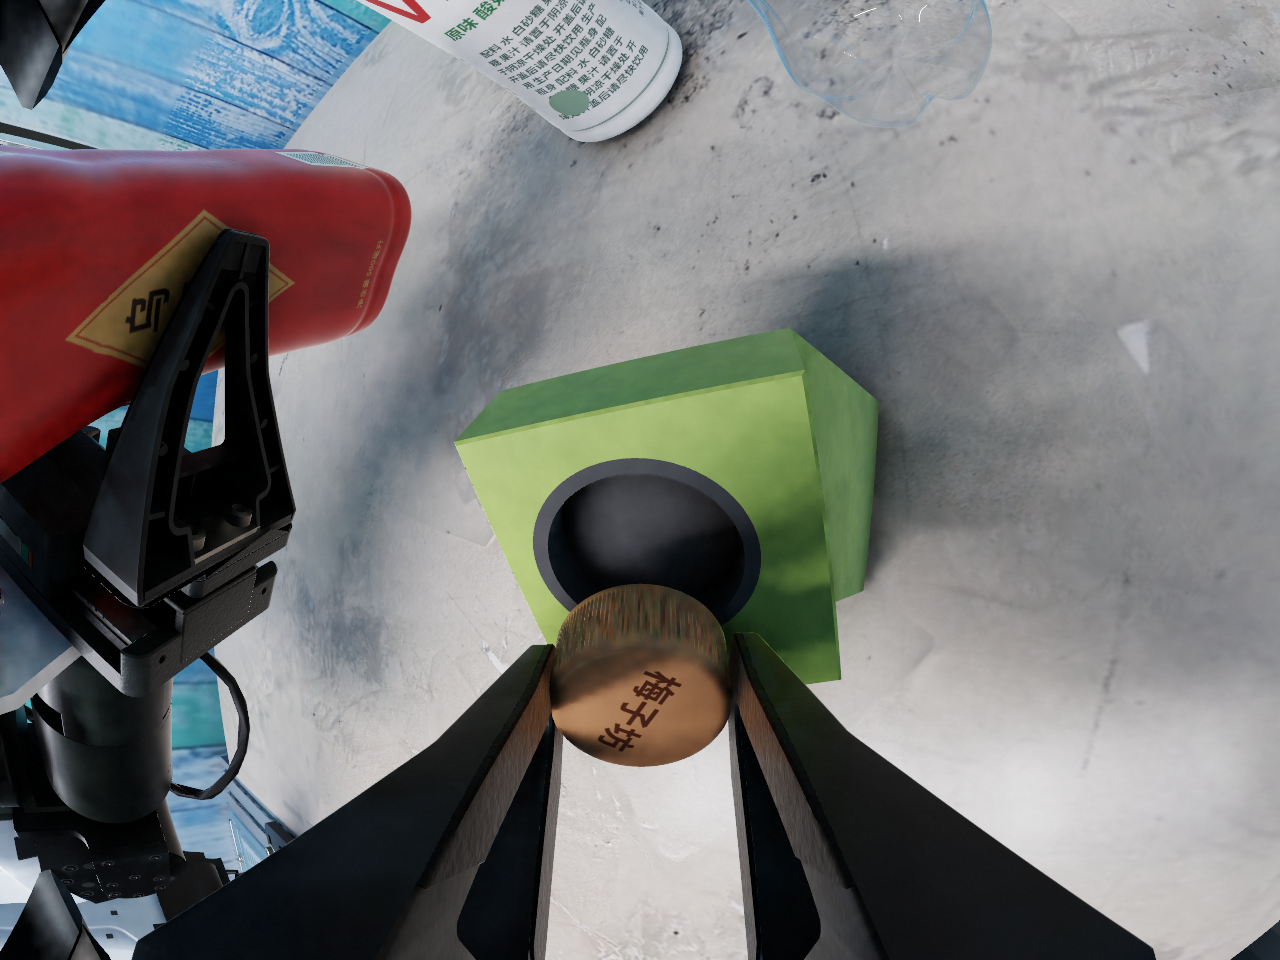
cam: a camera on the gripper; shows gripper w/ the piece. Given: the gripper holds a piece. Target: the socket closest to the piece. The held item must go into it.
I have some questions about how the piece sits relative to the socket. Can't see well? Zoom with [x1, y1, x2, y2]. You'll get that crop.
[370, 390, 880, 900]
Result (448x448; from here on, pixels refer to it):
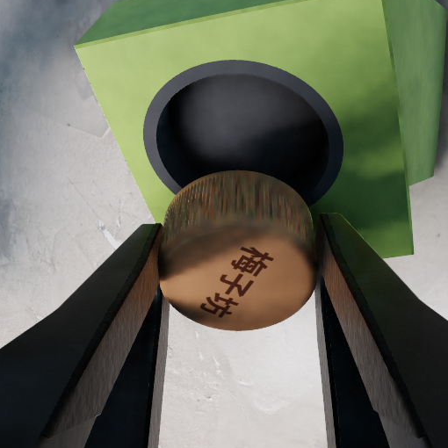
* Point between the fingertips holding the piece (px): [238, 243]
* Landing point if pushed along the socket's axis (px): [241, 216]
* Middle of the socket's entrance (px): [241, 150]
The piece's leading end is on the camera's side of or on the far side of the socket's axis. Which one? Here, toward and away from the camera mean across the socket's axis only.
Far side
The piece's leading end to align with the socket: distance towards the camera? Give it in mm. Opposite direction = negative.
17.3
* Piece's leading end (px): [238, 231]
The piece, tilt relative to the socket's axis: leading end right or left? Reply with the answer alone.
Left
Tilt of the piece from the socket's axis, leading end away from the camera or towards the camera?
Away
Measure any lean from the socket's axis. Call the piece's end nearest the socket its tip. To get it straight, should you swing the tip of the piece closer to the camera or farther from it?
closer
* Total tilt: 10°
